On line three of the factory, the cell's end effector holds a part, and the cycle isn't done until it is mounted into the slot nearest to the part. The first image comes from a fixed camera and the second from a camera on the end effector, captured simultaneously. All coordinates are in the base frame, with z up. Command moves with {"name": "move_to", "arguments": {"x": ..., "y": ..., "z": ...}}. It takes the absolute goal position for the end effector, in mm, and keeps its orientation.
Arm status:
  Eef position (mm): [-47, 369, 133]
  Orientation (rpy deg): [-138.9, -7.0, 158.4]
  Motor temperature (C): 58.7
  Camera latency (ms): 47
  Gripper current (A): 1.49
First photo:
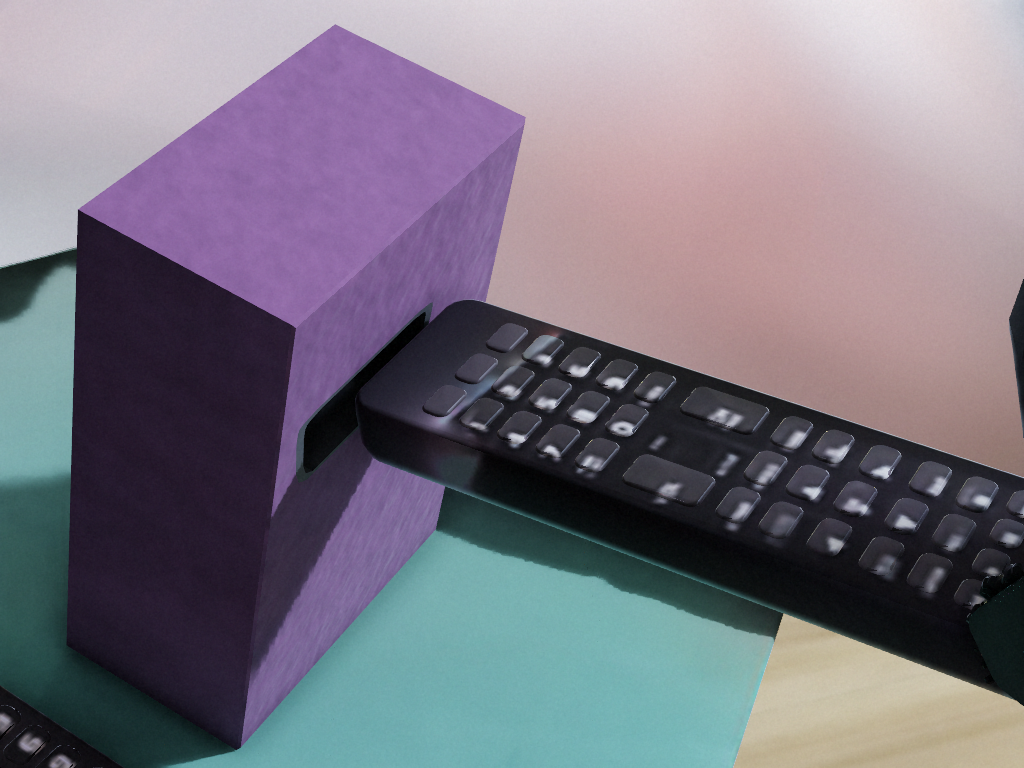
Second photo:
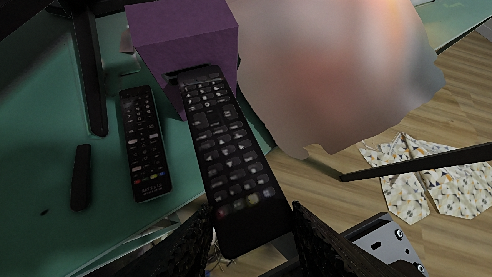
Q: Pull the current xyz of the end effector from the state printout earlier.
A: [-47, 369, 133]
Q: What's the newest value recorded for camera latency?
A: 47 ms
